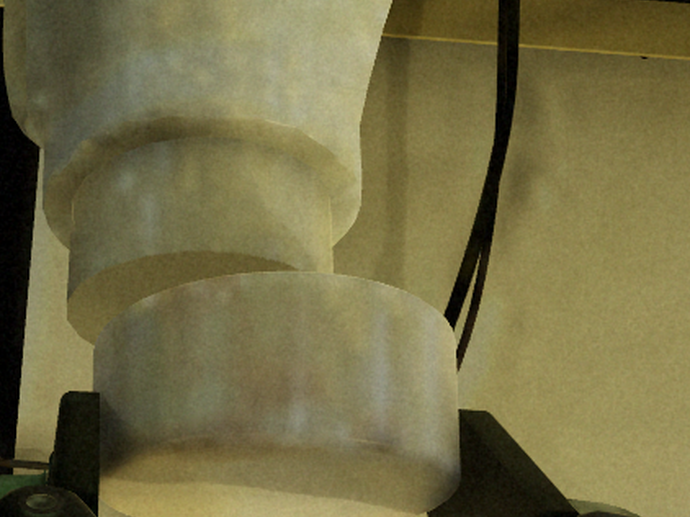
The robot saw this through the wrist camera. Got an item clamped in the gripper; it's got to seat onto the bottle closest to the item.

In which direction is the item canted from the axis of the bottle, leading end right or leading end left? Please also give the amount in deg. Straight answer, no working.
0 degrees
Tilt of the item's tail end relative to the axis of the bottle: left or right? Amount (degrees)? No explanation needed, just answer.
0 degrees
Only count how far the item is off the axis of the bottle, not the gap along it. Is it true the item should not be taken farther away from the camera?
No
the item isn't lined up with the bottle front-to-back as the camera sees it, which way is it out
forward, toward the camera
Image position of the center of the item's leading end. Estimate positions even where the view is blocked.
(268, 351)
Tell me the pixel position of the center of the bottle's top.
(198, 317)
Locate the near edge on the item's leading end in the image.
(276, 266)
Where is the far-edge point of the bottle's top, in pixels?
(202, 369)
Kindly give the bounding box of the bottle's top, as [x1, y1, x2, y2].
[67, 252, 332, 368]
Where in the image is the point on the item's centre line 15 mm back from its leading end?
(269, 431)
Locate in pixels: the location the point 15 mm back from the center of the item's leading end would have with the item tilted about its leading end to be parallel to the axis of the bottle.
(269, 431)
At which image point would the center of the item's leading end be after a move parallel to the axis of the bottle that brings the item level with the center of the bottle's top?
(267, 256)
